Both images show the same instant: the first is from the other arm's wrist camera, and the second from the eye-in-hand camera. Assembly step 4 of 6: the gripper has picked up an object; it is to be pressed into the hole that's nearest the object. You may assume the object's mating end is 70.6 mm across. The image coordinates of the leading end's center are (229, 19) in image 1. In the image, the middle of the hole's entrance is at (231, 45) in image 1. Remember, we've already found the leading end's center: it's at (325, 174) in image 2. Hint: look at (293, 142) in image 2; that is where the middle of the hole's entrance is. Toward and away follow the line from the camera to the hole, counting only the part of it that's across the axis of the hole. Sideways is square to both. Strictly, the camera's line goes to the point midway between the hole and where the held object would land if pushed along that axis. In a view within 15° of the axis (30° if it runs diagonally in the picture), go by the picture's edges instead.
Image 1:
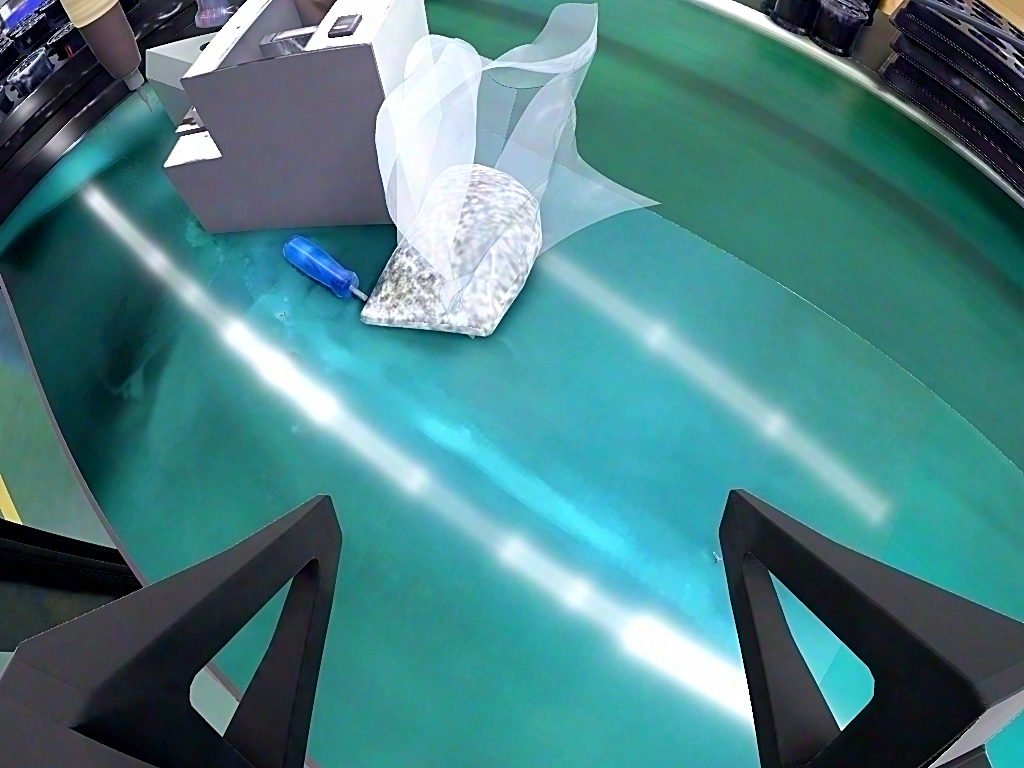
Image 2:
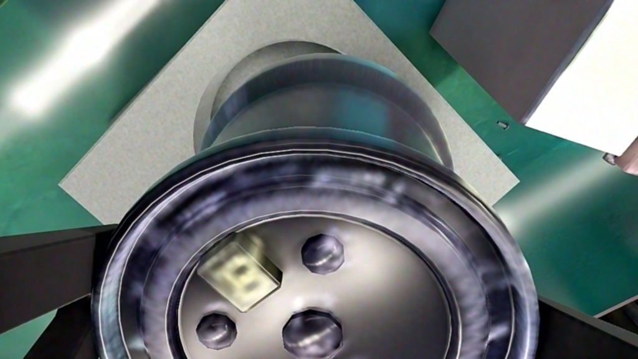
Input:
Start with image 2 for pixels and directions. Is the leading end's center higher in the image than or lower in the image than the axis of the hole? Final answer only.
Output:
lower

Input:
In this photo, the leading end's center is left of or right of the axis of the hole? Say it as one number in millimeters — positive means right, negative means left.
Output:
11.1

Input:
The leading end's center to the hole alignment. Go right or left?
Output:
left

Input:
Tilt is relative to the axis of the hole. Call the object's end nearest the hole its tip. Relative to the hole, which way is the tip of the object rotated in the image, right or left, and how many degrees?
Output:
Right, 2 degrees

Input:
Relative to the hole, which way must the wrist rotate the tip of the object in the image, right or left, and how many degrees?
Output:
Left, 2 degrees

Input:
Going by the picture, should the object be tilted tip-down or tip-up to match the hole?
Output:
tip-down

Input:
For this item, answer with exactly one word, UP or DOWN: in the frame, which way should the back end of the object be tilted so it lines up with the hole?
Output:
UP

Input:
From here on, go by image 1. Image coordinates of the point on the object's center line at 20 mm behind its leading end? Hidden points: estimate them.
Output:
(227, 1)

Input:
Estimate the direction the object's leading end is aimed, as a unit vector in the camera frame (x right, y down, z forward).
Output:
[-0.12, 0.64, 0.76]

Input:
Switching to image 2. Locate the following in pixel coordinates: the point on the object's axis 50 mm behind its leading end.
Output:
(317, 271)

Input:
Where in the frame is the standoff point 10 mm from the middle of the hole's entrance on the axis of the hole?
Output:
(291, 147)

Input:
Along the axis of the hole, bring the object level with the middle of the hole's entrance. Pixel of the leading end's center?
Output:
(324, 152)

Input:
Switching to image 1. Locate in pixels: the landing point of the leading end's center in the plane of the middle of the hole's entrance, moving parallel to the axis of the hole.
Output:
(226, 48)

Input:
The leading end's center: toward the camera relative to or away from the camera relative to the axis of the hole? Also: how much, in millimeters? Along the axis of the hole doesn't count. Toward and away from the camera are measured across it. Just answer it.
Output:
toward, 10.6 mm

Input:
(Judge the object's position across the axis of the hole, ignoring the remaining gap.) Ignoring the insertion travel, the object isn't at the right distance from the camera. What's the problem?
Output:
It's too close to the camera.
